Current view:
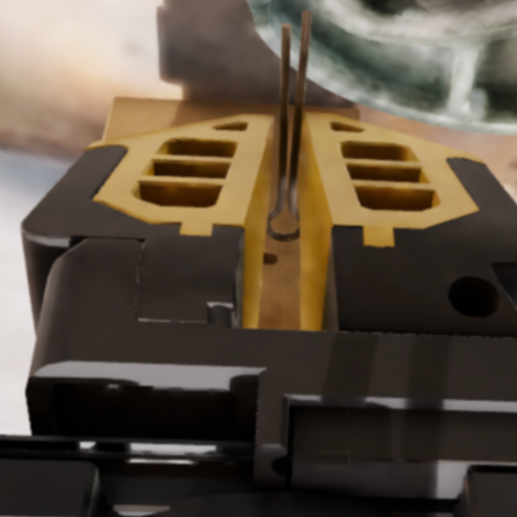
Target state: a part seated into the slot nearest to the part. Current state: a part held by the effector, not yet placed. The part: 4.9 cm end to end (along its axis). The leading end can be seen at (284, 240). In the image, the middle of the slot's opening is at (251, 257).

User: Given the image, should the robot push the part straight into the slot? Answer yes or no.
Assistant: No. Move the part 5.9 mm to the left. Then push it straight in.
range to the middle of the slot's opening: 20.5 cm
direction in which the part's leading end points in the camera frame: [-0.08, 0.79, 0.61]
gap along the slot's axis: 4.6 mm
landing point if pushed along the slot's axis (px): (283, 258)
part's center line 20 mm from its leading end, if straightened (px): (288, 157)
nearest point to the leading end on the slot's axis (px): (252, 240)
